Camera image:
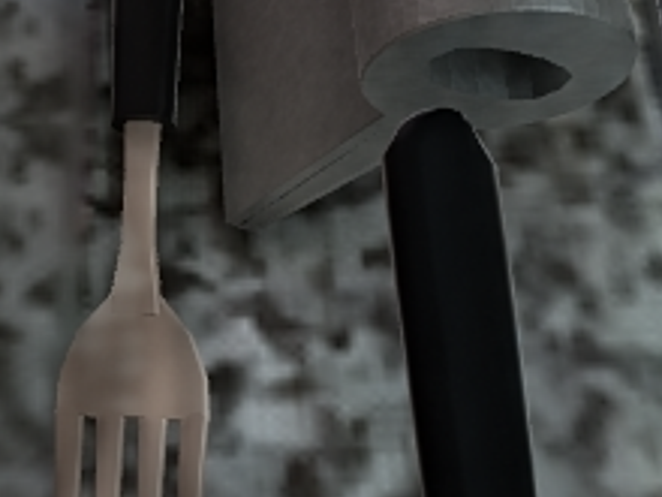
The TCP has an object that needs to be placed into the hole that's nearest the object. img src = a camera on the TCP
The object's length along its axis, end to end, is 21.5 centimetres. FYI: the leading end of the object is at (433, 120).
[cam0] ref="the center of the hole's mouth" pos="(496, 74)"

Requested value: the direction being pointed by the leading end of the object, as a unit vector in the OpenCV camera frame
[0.00, -0.88, 0.47]
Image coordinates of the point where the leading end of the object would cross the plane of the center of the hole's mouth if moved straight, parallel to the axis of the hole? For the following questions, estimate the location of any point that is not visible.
(427, 73)
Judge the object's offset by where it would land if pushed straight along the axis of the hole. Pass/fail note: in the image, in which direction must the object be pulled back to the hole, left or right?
Right
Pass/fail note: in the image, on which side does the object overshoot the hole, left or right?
Left
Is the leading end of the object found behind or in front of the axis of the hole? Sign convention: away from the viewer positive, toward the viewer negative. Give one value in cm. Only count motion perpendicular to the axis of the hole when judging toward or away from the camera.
-0.29
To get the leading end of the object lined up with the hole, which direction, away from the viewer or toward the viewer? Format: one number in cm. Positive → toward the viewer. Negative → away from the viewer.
-0.29
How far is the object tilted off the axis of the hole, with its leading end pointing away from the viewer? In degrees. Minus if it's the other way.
0
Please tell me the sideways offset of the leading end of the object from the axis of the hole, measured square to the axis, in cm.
0.95 cm
